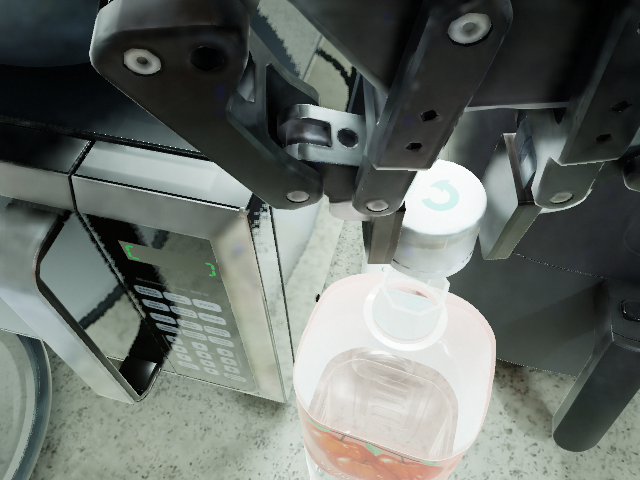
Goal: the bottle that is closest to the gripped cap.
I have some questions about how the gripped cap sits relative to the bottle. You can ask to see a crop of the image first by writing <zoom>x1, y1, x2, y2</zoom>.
<zoom>310, 170, 530, 390</zoom>
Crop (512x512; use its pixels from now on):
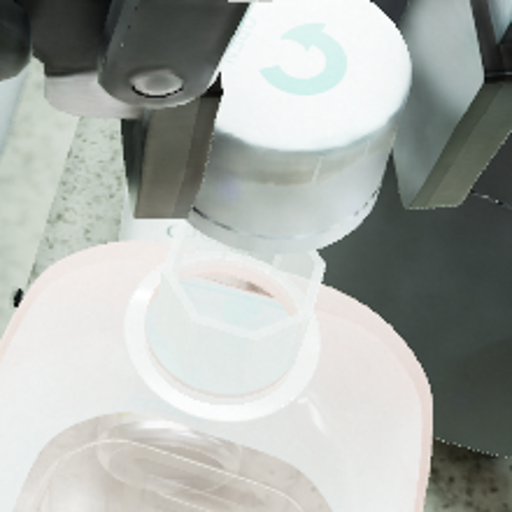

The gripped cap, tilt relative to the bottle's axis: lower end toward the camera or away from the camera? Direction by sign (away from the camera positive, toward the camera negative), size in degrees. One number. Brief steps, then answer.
If it were straight, the gripped cap would be seen about 37° from end-on
It's seen about 36° from end-on
Its top leans 37 - 36 = 1° toward the camera, so its lower end points away from the camera
So: +1

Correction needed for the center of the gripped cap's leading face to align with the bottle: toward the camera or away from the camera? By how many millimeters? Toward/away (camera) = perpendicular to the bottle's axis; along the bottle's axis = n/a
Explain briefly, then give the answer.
Lower end at [266, 162], bottle at [244, 267]
Gap along the axis ≈ 25.5 mm
Pushed straight on, it lands at [243, 258]
Its miss has a component of 8.8 px away from the camera
Scale that way ≈ 5.47 px/mm
Offset = 8.8 / 5.47 = 1.6 mm
So: toward, 1.6 mm
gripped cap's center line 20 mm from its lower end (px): [286, 71]
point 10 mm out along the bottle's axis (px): [253, 233]
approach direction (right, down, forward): [0.02, 0.58, 0.81]
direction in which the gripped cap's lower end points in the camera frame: [0.04, 0.58, 0.82]
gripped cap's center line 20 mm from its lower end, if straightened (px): [289, 70]
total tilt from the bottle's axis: 1 deg
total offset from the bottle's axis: 1.7 mm
